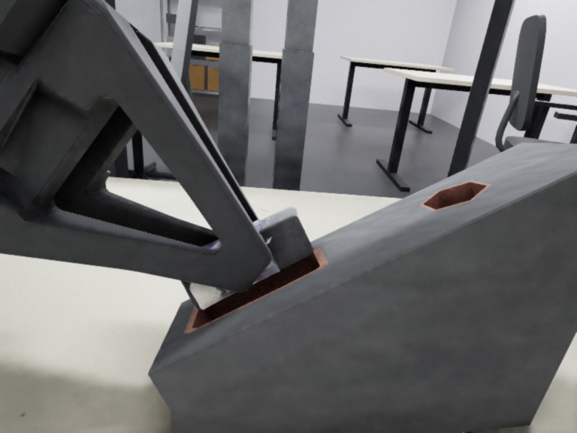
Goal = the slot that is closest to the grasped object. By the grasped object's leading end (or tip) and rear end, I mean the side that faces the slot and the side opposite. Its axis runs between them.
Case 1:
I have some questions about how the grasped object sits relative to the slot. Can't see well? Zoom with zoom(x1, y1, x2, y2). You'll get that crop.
zoom(150, 160, 390, 400)
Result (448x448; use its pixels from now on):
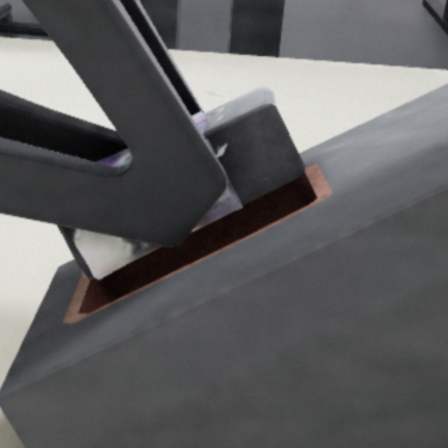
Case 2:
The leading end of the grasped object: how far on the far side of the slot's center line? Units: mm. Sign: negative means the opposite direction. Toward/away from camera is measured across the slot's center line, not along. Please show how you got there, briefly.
Leading end at (198, 213), slot at (198, 238)
Gap along the axis ≈ 1.8 mm
Pushed straight in, it lands at (202, 222)
Its miss has a component of 12.4 px to the far side
Scale that way ≈ 1.9 px/mm
Offset = 12.4 / 1.9 = 6.5 mm
Final answer: 6.5
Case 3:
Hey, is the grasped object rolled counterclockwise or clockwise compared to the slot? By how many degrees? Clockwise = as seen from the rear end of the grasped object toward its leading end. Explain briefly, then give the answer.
Across its leading end, its midline runs from (93, 264) to (303, 162)
Matched to the slot, that would run from (93, 263) to (303, 163)
So it's rolled about 1° counterclockwise
Final answer: 1 degree counterclockwise
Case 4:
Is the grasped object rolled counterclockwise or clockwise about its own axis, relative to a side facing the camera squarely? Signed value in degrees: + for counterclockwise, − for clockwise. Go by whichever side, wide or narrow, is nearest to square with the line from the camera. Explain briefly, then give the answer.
Across its leading end, its midline runs from (93, 264) to (303, 162)
Square to the camera, that would run from (92, 270) to (299, 159)
So it's rolled about 8° clockwise
Final answer: -8
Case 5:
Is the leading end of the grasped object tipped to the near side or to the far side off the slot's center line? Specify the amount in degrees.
0 degrees
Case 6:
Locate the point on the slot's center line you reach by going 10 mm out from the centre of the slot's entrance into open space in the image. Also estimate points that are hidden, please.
(171, 186)
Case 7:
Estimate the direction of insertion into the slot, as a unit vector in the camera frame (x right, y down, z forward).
[0.42, 0.88, 0.21]
